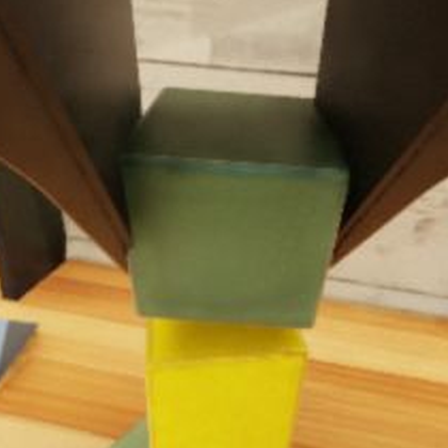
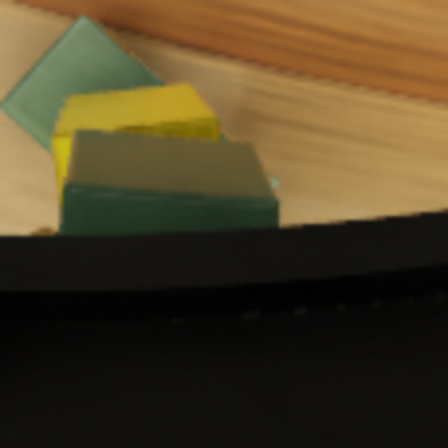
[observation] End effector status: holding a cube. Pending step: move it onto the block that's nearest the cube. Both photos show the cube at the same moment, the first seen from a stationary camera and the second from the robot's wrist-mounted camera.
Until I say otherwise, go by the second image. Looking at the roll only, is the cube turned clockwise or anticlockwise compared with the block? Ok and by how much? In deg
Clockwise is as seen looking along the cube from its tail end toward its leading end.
Clockwise, 12.0°

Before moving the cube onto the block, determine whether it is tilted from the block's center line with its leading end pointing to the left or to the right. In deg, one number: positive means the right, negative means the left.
+0.6

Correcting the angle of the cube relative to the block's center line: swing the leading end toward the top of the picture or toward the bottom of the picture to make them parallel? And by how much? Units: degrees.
Down, 7.7°
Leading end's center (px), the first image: (230, 267)
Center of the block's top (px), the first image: (220, 304)
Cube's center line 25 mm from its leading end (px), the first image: (237, 145)
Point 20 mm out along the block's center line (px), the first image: (224, 214)
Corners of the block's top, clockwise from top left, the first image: (149, 268), (272, 262), (310, 350), (144, 365)
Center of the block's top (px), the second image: (144, 206)
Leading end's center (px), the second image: (156, 217)
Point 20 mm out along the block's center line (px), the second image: (148, 234)
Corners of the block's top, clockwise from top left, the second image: (50, 134), (218, 116), (236, 273), (69, 292)
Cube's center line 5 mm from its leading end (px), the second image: (157, 228)
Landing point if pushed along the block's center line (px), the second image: (154, 206)
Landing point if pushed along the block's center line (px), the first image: (228, 304)
